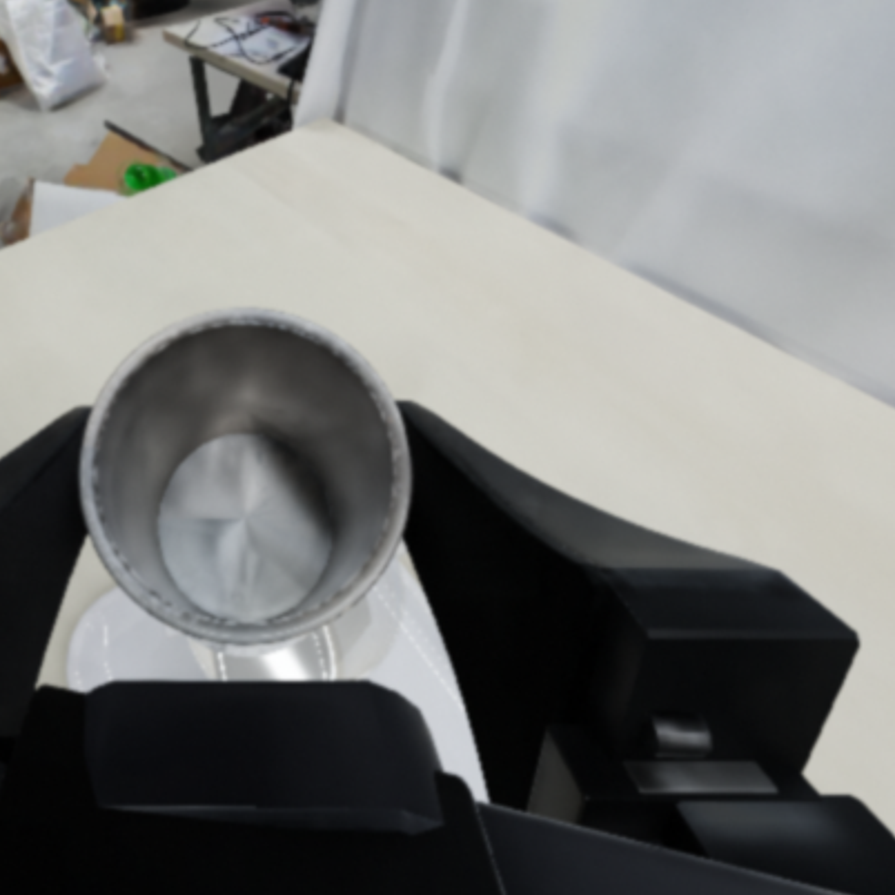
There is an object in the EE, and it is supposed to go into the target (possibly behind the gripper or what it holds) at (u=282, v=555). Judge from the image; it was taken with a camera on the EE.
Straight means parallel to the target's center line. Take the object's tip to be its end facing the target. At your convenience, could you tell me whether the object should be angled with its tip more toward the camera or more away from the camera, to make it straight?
Toward

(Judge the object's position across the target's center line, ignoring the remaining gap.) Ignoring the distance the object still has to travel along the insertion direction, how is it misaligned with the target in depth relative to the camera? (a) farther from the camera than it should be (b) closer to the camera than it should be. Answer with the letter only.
a

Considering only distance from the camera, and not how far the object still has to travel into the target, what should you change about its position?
Move it closer to the camera

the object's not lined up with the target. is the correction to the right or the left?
to the right

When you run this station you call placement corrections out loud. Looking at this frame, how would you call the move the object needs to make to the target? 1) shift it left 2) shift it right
2

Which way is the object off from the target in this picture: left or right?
left
